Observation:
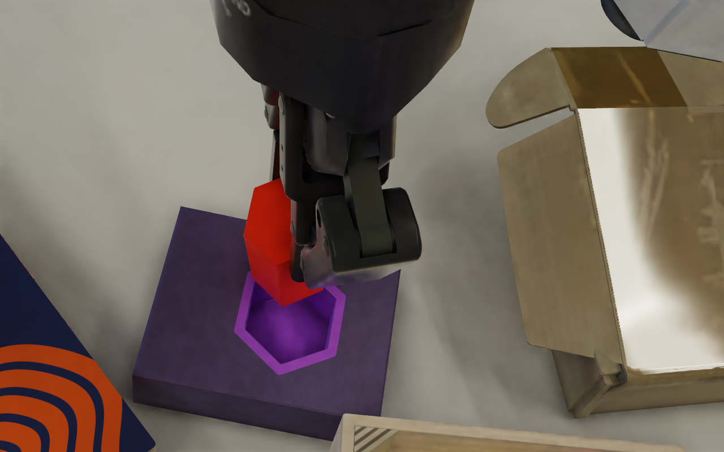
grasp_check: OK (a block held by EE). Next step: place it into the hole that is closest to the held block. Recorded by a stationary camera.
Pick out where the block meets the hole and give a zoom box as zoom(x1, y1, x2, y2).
zoom(160, 150, 430, 420)
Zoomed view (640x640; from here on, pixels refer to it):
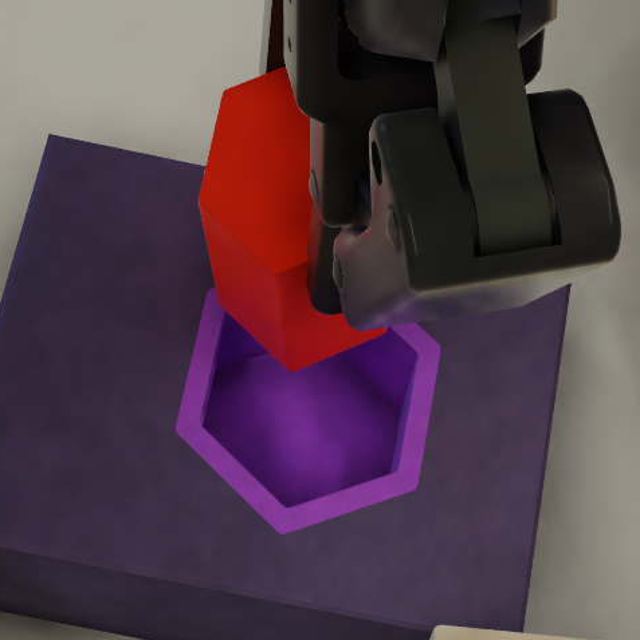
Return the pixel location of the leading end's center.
[312, 266]
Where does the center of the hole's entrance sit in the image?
[310, 387]
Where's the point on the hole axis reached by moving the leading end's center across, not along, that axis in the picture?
[317, 359]
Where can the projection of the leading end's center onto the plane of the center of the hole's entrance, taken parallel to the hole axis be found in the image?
[306, 296]
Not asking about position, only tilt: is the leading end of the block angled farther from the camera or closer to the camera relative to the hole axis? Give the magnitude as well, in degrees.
6° farther
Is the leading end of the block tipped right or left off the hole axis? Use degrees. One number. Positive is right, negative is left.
+8
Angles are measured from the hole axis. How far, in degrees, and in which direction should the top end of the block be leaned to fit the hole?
8° to the right
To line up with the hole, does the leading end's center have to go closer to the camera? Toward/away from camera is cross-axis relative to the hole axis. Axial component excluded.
Yes
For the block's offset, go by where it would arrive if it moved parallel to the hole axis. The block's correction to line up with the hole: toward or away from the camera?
Toward
